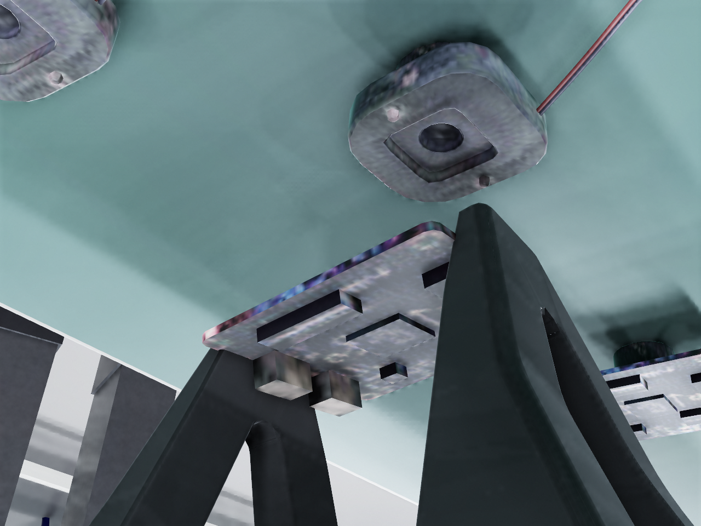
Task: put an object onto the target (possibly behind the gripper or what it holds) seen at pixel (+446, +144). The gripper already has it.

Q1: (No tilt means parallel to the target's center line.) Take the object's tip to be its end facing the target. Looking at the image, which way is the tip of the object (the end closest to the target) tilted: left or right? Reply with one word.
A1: left

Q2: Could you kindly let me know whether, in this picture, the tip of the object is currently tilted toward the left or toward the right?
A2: The tip is tilted toward the left.

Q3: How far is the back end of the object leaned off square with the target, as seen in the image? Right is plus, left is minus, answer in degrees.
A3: 10°

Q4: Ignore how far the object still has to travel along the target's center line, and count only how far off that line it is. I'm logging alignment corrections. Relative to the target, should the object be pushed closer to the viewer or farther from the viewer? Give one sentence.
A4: It should be pushed closer to the viewer.

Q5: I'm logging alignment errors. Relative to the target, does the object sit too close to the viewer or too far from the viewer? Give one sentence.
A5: It sits too far from the viewer.

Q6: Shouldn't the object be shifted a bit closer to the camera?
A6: Yes

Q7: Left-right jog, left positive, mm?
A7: -7.3 mm

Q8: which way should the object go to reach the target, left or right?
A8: right

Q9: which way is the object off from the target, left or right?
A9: left

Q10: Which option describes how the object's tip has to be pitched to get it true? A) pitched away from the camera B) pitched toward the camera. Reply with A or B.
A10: A

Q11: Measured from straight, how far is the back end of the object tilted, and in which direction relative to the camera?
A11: 3°, away from the camera

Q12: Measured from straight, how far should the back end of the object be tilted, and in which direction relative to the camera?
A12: 3°, toward the camera
